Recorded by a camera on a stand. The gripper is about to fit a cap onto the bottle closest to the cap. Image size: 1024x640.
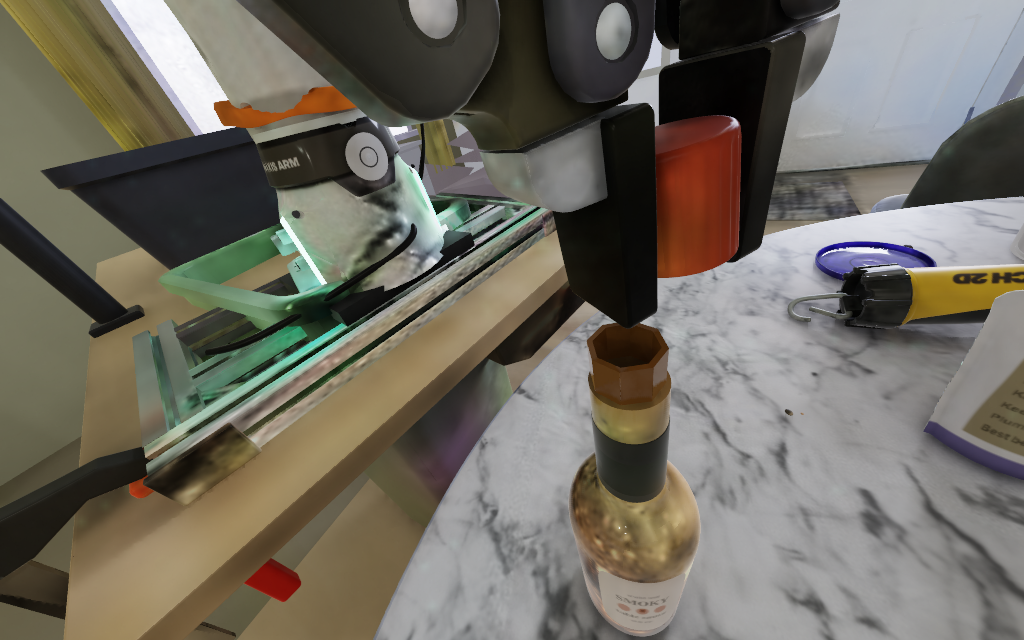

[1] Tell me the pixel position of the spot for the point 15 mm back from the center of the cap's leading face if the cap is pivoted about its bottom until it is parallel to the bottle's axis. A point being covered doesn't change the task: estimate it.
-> (674, 172)

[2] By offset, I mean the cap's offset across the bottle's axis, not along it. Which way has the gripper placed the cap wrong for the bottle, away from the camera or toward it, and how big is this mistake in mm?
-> Away from the camera, 6.2 mm.

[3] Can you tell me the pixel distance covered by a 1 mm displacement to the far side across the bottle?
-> 2.8

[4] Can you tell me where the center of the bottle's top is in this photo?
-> (624, 344)

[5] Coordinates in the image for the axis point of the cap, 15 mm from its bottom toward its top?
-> (669, 174)

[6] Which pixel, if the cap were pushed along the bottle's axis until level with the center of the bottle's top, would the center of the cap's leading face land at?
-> (664, 329)

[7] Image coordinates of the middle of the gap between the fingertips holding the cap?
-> (657, 272)

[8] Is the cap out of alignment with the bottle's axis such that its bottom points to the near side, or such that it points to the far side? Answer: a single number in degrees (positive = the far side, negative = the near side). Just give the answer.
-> 1

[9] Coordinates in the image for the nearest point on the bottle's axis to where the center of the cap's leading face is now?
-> (622, 265)

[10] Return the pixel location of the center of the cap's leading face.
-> (669, 249)

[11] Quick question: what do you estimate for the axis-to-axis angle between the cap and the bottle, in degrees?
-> 3
